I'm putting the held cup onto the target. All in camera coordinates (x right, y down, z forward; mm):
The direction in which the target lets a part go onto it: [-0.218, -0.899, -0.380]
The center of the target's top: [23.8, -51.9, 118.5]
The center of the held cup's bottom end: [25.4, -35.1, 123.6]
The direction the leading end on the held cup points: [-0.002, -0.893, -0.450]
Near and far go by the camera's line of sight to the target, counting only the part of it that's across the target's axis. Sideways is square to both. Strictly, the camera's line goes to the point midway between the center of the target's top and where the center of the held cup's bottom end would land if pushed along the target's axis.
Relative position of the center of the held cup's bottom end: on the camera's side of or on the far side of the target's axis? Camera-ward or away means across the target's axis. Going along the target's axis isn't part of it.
Camera's side
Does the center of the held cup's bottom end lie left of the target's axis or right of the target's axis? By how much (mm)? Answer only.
2 mm left
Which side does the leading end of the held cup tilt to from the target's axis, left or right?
Right
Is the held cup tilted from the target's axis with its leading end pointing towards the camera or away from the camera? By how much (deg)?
1.7° towards
